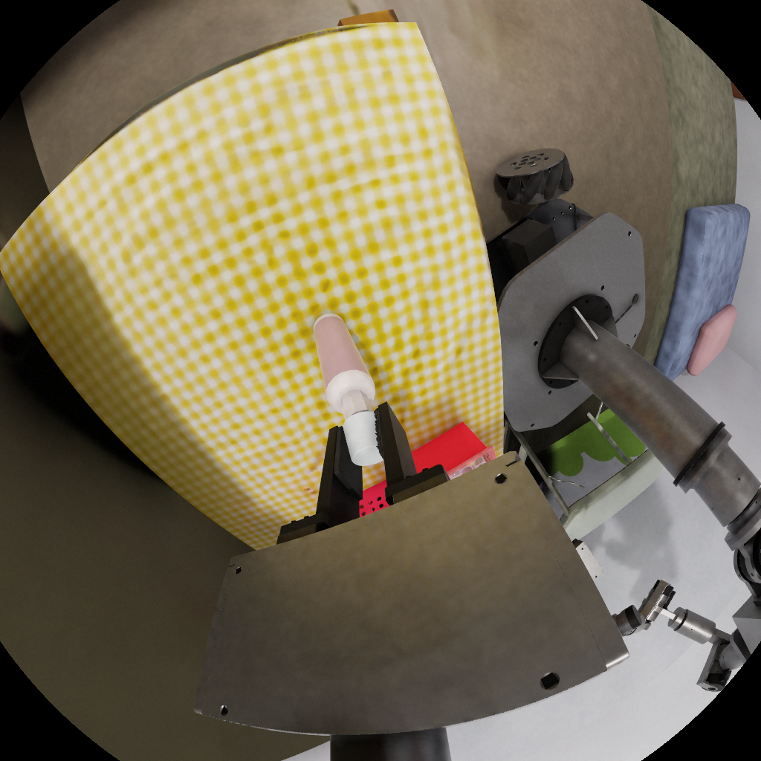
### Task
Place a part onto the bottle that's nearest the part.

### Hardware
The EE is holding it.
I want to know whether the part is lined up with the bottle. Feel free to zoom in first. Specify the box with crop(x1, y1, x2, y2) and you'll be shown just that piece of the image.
crop(290, 380, 390, 480)
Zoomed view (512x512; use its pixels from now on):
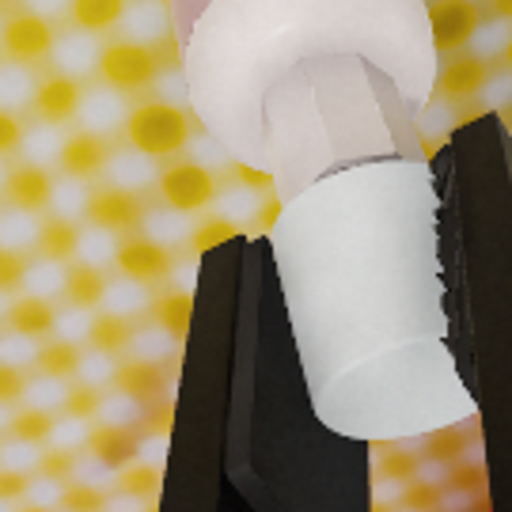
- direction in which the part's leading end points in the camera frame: [-0.27, -0.74, 0.62]
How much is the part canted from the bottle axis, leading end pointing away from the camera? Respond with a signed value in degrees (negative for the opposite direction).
-12.6
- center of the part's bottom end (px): [367, 219]
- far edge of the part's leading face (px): [385, 266]
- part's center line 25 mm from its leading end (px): [417, 385]
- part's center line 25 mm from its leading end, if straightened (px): [417, 359]
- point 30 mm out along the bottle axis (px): [421, 377]
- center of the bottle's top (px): [363, 210]
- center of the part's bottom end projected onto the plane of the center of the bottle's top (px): [360, 197]
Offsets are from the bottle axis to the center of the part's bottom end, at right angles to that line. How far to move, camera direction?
3 mm away from the camera.
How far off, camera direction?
3 mm too close to the camera.
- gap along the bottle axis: 4 mm
